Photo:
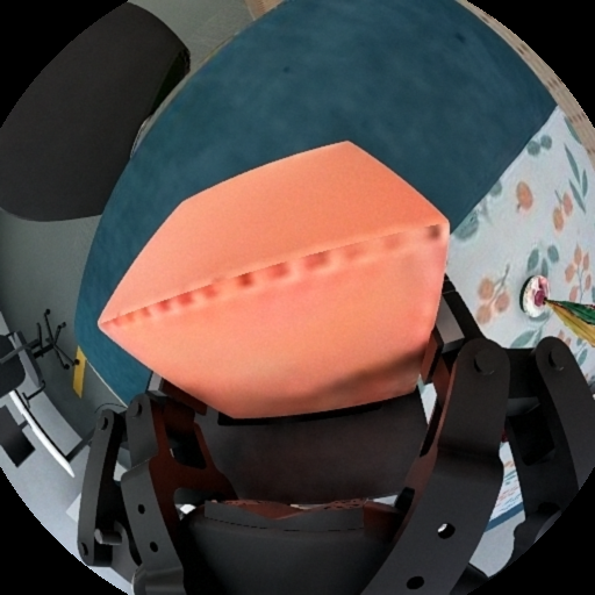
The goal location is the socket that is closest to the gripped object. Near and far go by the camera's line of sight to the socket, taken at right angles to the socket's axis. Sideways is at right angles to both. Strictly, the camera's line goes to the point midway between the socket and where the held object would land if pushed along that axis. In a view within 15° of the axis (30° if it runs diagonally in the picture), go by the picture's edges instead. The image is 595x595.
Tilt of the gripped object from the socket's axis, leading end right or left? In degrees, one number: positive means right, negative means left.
-1
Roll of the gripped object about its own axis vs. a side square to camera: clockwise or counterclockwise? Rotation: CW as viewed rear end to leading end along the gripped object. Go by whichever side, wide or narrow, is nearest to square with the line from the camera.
clockwise
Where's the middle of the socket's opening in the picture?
(290, 353)
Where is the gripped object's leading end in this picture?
(312, 340)
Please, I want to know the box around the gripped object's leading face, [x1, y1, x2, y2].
[233, 272, 415, 419]
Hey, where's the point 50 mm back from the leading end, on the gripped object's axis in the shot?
(268, 251)
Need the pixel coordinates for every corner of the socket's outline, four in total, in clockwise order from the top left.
(233, 315), (353, 284), (383, 408), (217, 425)
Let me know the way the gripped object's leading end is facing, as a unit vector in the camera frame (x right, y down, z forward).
[0.31, 0.66, 0.69]
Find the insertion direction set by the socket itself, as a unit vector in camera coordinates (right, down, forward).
[0.32, 0.64, 0.70]
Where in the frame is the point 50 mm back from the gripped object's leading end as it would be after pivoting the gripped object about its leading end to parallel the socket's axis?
(265, 253)
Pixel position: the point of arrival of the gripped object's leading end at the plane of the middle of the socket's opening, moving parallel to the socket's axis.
(316, 347)
